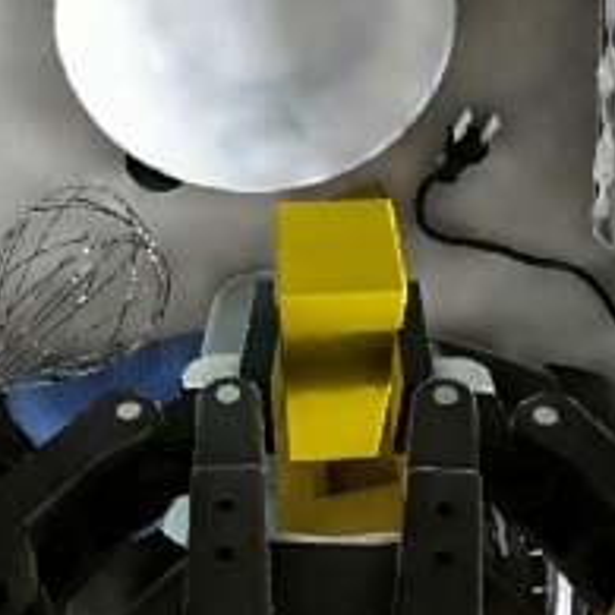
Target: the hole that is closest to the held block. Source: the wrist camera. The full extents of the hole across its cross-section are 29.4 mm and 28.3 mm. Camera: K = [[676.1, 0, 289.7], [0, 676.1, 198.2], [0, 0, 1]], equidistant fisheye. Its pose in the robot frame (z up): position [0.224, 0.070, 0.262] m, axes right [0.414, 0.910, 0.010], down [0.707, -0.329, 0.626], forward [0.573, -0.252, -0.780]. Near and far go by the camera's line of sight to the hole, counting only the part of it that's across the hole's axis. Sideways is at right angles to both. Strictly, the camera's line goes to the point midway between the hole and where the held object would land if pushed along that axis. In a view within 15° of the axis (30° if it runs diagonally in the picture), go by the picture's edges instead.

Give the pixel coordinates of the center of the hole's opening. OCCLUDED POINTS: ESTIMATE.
(352, 451)
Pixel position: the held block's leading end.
(330, 419)
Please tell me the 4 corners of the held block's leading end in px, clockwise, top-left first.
(285, 383), (368, 379), (377, 457), (288, 462)
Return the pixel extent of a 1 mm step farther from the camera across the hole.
2.5
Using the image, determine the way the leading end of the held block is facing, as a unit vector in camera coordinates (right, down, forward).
[0.03, 0.71, 0.70]
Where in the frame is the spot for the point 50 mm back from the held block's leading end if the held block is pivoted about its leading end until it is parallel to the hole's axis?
(257, 326)
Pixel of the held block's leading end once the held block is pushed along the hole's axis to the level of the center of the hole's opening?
(351, 446)
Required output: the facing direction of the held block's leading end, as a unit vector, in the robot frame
[0.92, -0.38, -0.10]
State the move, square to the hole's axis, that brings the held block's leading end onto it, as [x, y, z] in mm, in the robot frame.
[0.0, 0.3, 2.1]
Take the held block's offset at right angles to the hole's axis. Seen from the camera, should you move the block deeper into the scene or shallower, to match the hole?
Shallower
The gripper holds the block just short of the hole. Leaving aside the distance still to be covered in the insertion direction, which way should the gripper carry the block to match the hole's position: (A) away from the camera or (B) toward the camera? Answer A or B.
B
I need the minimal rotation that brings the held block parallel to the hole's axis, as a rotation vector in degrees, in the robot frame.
[0, -6, 23]
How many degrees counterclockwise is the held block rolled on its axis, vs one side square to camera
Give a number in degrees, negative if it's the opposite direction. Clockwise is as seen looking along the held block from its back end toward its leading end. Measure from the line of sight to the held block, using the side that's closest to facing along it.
+5.8
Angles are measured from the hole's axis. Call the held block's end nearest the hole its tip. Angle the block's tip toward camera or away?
toward
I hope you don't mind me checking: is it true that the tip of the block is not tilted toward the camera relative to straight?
Yes
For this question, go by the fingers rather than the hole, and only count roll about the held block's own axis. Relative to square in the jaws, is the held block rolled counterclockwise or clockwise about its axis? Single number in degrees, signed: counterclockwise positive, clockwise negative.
+4.7
